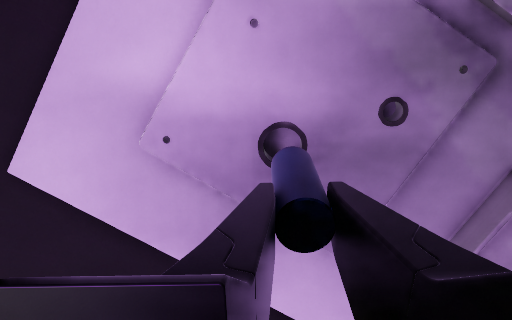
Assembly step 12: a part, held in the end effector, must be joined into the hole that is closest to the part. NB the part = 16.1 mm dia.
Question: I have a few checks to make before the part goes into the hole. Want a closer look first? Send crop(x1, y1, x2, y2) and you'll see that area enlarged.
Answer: crop(210, 100, 380, 270)
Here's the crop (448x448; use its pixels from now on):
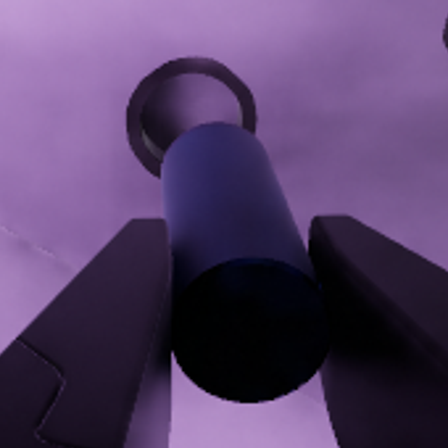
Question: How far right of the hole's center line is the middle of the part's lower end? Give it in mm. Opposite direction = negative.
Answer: 2
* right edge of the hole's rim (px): [242, 111]
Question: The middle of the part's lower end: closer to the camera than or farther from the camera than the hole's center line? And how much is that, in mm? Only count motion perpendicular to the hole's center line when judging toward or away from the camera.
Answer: 2 mm farther
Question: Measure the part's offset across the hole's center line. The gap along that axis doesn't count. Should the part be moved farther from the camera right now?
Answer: No
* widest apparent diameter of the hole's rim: 103 px
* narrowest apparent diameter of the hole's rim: 98 px
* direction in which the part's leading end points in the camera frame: [0.02, -0.30, 0.95]
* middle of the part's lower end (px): [215, 174]
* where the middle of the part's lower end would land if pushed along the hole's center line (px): [205, 130]
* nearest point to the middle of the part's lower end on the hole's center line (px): [200, 166]
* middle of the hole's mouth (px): [191, 123]
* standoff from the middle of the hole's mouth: 22 mm
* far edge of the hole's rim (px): [202, 171]
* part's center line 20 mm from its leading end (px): [227, 224]
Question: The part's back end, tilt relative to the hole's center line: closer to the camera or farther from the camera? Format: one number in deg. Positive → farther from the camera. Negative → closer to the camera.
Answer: -1
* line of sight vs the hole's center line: 17 deg
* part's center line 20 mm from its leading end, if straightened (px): [228, 226]
